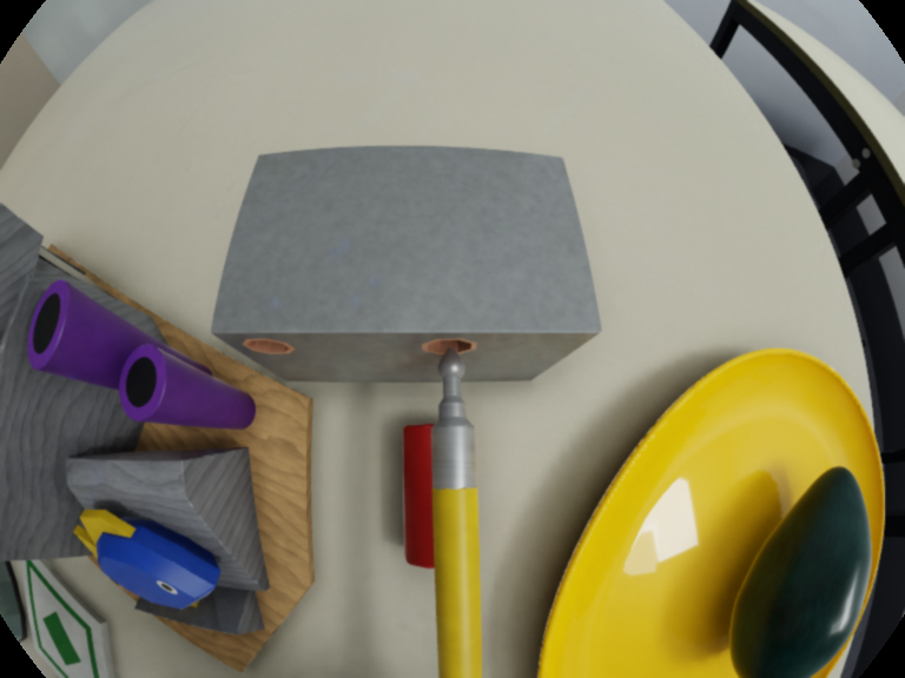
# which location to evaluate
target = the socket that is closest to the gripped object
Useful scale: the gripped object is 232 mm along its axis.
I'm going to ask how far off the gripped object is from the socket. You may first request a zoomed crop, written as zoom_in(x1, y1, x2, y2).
zoom_in(350, 310, 510, 470)
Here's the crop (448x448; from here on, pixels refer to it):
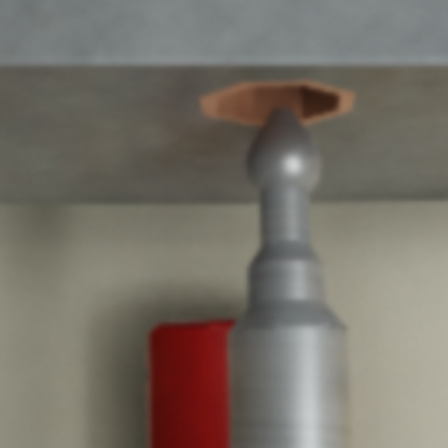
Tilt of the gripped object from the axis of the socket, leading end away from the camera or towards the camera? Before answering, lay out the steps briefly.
If it were straight, the gripped object would be seen about 74° from end-on
It's seen about 71° from end-on
Its tail end leans 74 - 71 = 3° towards the camera, so its leading end points away from the camera
Answer: away
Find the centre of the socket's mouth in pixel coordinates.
[277, 104]
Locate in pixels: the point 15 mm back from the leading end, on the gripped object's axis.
[287, 297]
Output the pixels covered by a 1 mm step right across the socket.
12.5
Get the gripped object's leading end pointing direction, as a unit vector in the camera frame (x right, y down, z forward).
[-0.03, -0.93, 0.36]
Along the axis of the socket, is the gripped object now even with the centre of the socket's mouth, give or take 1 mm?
yes
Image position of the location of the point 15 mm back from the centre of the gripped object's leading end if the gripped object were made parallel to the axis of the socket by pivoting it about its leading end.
[287, 299]
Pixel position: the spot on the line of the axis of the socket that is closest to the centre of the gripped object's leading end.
[277, 112]
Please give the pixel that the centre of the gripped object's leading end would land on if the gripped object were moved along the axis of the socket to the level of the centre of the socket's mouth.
[281, 102]
